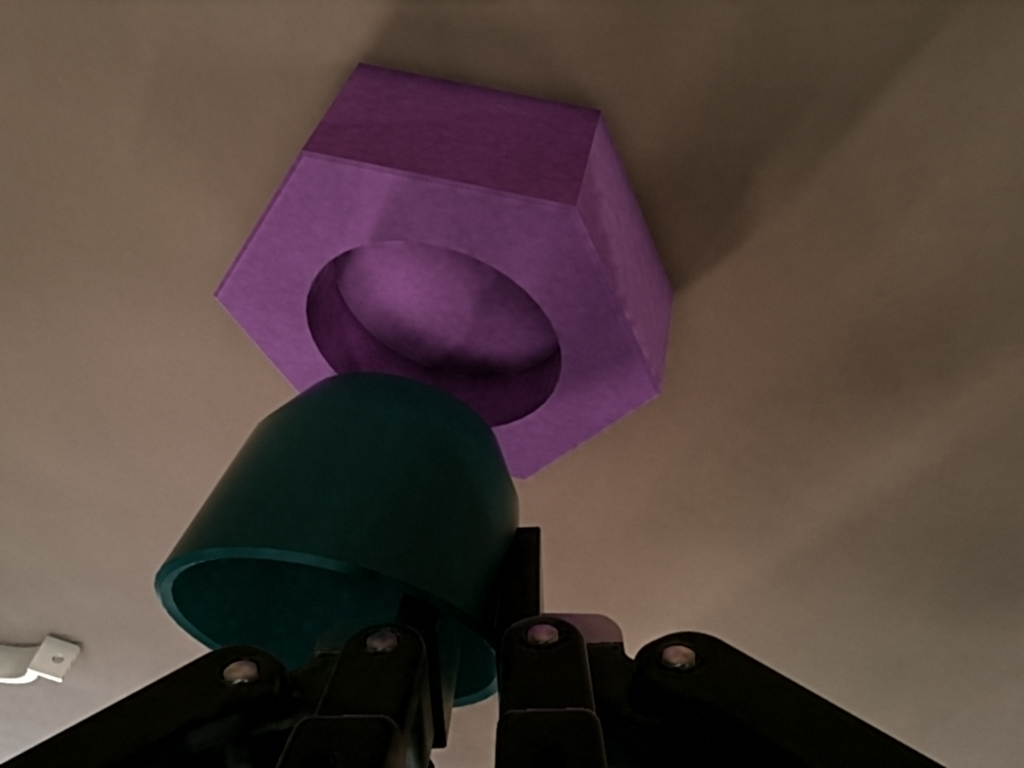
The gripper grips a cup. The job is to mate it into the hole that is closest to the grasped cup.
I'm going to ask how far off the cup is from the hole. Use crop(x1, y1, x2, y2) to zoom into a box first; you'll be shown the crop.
crop(180, 80, 810, 710)
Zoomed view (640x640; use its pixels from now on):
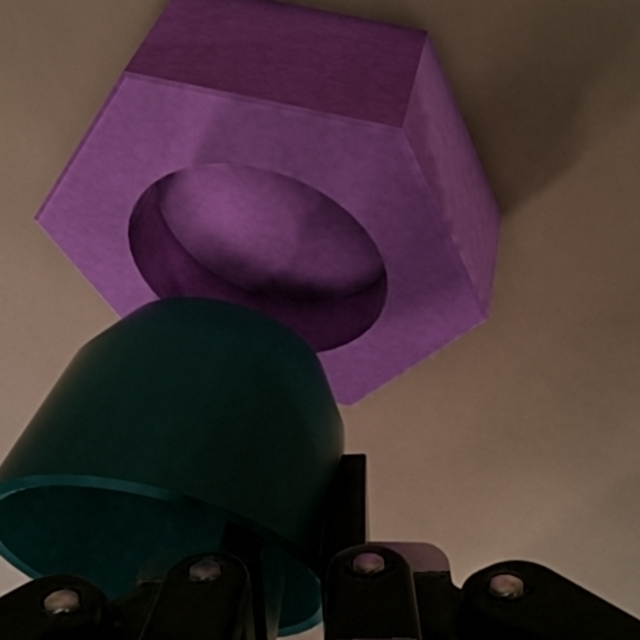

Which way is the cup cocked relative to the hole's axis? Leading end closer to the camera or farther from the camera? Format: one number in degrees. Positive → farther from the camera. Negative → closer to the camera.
-1

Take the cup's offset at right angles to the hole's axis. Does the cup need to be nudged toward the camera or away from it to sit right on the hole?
Toward it

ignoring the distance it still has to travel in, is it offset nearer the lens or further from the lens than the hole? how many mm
further from the lens, 7 mm

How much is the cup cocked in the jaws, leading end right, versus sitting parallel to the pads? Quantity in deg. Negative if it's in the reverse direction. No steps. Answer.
10

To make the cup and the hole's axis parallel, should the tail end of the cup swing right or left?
Left

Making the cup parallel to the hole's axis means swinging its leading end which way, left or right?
Right
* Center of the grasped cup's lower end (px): (222, 365)
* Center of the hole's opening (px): (256, 269)
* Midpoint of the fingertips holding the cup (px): (313, 501)
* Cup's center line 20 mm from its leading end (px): (195, 449)
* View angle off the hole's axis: 49°
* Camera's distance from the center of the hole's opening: 18.7 cm
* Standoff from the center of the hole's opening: 22 mm
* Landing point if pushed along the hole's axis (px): (251, 288)
